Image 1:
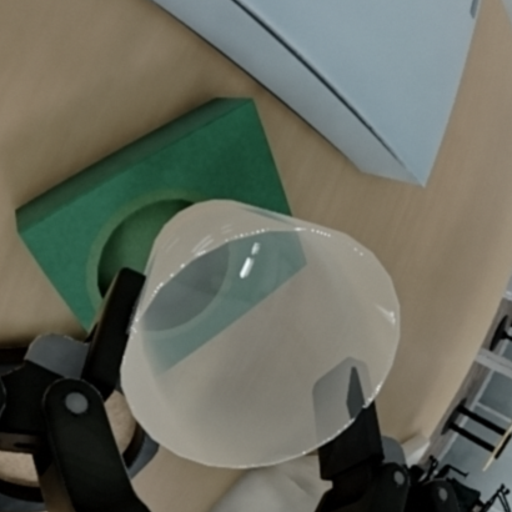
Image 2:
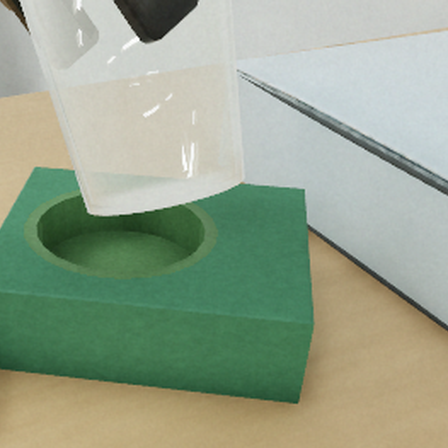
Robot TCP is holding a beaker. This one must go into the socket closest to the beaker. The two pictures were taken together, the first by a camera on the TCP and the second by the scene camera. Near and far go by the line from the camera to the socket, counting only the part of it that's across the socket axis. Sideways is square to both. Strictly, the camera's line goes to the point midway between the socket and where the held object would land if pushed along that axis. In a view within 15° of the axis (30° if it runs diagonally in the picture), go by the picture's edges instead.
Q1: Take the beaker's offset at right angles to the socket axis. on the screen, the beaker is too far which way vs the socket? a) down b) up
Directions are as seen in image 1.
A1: b
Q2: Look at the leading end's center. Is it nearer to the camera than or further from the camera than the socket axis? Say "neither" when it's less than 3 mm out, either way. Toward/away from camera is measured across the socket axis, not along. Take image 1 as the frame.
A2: further
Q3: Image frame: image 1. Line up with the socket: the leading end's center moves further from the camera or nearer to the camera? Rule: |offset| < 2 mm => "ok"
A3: nearer
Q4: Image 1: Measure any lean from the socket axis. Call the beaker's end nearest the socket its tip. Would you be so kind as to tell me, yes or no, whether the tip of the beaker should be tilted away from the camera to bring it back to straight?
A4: No
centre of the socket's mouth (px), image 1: (167, 269)
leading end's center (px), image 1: (218, 267)
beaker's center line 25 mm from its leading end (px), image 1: (229, 288)
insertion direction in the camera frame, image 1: [-0.51, -0.19, 0.84]
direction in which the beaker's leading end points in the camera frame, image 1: [-0.17, -0.10, 0.98]
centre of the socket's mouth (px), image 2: (120, 227)
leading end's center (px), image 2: (164, 193)
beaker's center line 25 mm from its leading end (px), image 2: (151, 126)
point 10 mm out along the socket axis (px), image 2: (121, 204)
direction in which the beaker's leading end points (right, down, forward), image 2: [0.22, 0.93, 0.31]
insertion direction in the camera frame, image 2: [-0.01, 0.81, 0.59]
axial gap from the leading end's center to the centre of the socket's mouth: 17.7 mm
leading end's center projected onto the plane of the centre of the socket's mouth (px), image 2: (162, 235)
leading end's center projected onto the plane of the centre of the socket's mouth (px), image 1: (199, 253)
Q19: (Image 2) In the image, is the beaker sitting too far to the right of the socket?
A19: Yes
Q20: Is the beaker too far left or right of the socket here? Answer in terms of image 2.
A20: right
